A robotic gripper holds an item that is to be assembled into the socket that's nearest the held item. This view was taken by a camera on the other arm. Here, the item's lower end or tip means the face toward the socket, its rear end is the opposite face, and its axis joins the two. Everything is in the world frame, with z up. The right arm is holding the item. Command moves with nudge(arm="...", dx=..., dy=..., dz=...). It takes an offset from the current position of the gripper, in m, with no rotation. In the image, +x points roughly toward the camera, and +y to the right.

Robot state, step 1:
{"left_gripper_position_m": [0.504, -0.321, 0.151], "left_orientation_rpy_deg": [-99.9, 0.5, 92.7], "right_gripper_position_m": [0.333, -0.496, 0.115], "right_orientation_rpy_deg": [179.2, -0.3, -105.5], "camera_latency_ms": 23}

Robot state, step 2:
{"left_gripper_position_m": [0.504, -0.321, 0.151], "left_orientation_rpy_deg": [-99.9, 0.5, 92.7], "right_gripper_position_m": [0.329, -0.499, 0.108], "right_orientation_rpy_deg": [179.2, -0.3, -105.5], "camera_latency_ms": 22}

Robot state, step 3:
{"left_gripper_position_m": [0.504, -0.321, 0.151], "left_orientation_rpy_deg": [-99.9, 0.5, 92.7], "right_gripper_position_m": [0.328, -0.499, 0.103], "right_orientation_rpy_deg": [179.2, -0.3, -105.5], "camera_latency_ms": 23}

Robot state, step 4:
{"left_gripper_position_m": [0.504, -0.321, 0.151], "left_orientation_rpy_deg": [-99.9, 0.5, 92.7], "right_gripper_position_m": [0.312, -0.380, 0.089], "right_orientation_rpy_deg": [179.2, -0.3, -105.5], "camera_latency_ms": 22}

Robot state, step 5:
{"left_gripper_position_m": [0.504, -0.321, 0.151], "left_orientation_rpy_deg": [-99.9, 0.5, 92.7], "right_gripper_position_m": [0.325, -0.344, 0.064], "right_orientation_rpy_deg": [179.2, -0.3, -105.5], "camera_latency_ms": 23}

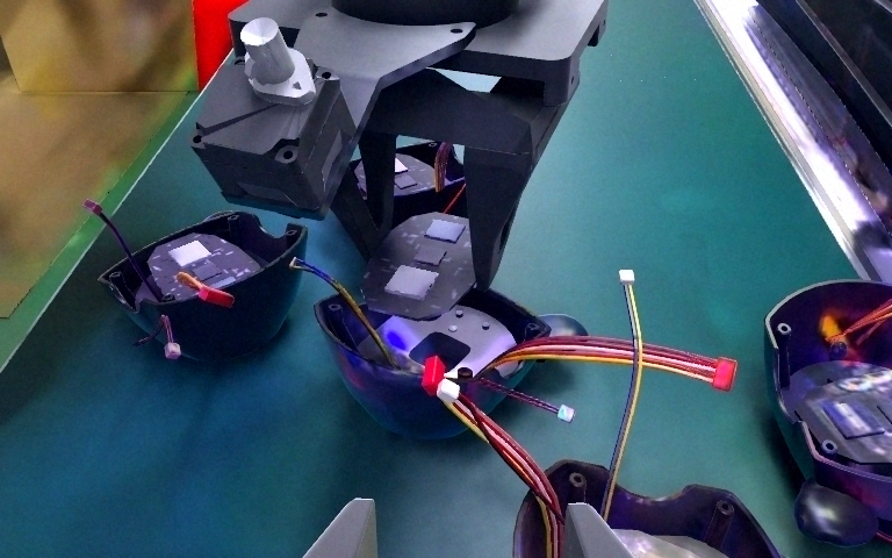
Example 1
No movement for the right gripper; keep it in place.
nudge(arm="right", dx=0.000, dy=0.000, dz=0.000)

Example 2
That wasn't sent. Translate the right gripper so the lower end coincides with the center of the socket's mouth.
nudge(arm="right", dx=-0.008, dy=0.003, dz=-0.028)
